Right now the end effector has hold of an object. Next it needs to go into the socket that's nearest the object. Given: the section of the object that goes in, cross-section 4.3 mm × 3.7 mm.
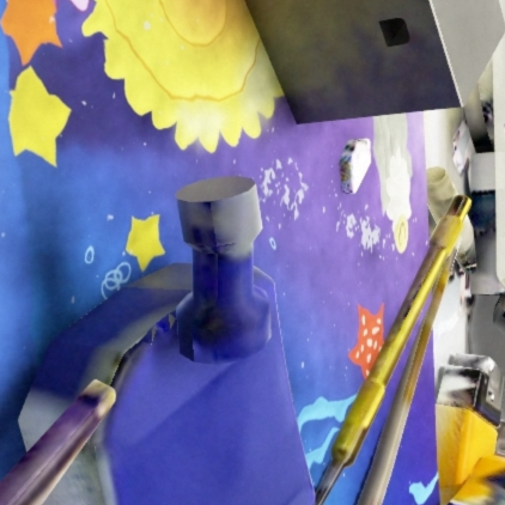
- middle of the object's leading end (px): (108, 387)
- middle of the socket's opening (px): (395, 32)
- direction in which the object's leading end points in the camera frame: [0.59, -0.64, 0.50]
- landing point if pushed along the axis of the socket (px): (365, 39)
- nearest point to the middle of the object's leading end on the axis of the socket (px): (141, 392)

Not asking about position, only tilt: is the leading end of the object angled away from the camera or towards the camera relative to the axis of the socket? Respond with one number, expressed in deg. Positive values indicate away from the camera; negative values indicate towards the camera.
-3

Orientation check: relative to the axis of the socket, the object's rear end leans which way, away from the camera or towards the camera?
away

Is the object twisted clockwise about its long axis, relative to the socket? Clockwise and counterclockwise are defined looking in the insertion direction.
yes

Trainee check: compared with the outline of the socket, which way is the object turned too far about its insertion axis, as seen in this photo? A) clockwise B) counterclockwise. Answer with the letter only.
A

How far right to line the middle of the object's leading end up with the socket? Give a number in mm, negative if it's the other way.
3.6

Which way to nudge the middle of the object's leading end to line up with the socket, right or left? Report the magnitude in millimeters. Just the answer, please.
right, 3.6 mm

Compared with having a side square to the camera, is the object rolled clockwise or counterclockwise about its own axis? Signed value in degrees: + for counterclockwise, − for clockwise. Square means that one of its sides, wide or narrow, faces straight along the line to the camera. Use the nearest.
35

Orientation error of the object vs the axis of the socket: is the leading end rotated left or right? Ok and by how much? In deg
right, 2°

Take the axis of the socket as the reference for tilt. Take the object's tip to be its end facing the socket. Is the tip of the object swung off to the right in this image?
Yes.

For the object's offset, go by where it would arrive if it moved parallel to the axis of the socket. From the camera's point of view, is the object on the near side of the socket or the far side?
The far side.
